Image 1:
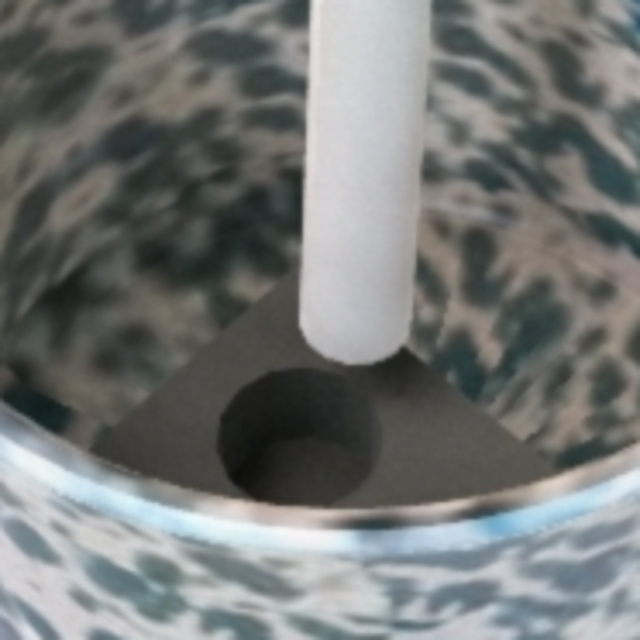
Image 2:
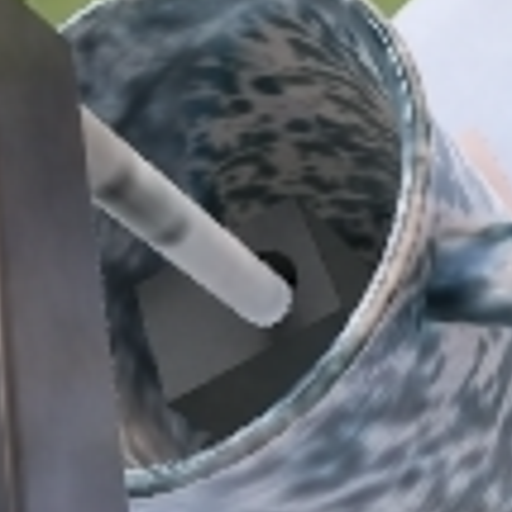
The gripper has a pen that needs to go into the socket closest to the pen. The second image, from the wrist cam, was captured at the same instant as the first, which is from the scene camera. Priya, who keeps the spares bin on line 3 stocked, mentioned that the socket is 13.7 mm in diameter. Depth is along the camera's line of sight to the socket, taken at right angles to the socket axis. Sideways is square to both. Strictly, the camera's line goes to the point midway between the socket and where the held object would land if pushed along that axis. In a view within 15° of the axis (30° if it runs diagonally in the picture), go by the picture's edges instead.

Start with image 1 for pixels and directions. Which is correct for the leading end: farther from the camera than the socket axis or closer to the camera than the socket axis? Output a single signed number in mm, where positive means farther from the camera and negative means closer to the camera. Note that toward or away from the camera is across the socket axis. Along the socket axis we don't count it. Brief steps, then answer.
Image 1: leading end at [354, 334], socket at [299, 438]
Image 2: leading end at [270, 304], socket at [263, 284]
Let g be the gap along the axis, d the offset away from image 1's camera, and s the offset to the right in image 1
s ≈ 4.9 mm
In image 1 it looks 8.3 mm out along the axis: 0.51 g + 0.86 d - 0.01 s = 8.3
In image 2 it looks -3.2 mm out along the axis: 0.61 g - 0.73 d - 0.31 s = -3.2
Solving: g = 5.2 mm, d = 6.6 mm
Answer: +6.6
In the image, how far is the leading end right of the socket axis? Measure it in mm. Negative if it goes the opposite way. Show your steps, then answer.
Leading end at [354, 334], socket at [299, 438]
Gap along the axis ≈ 5.1 mm
Pushed straight in, it lands at [355, 366]
Its miss has a component of 59.3 px right
Scale that way ≈ 12.2 px/mm
Offset = 59.3 / 12.2 = 4.9 mm
Answer: +4.9
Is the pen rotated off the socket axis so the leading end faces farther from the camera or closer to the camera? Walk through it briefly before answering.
Leading end at [354, 334]
30 mm back along its center line: [366, 101]
If it were straight, that would be at [348, 133]
The difference has a component of 33.4 px farther from the camera
At about 10.78 px/mm, that's 33.4 / 10.78 = 3.1 mm
Its back end leans asin(3.1 / 30) = 6° that way, so its leading end points closer to the camera
Answer: closer
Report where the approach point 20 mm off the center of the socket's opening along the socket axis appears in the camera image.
[293, 310]
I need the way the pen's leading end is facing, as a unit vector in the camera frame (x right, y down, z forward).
[-0.10, 0.57, 0.81]
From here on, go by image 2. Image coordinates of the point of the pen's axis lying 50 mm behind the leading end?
[134, 192]
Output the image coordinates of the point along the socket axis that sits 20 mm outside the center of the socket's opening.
[208, 236]
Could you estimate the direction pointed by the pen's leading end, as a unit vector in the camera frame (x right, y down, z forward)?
[0.50, 0.43, 0.75]
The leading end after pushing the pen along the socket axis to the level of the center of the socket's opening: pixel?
[283, 315]
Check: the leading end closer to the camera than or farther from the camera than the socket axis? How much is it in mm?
closer, 8.0 mm
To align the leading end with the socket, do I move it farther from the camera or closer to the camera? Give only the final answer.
farther
